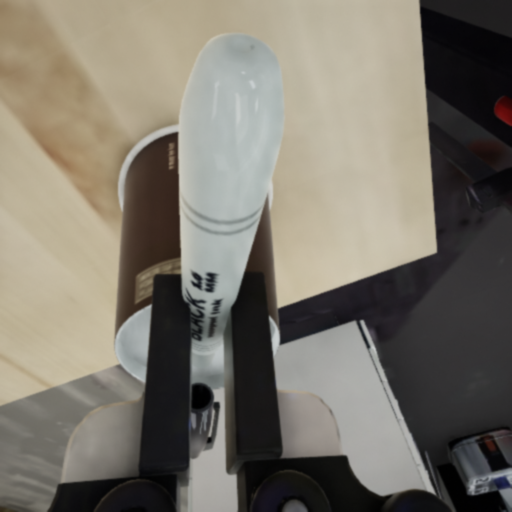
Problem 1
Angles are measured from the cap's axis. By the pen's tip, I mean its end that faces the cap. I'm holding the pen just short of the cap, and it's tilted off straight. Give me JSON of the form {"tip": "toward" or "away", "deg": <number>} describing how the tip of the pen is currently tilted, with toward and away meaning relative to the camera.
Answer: {"tip": "away", "deg": 23}

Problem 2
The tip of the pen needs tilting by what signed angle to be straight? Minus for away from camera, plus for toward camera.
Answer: +23°
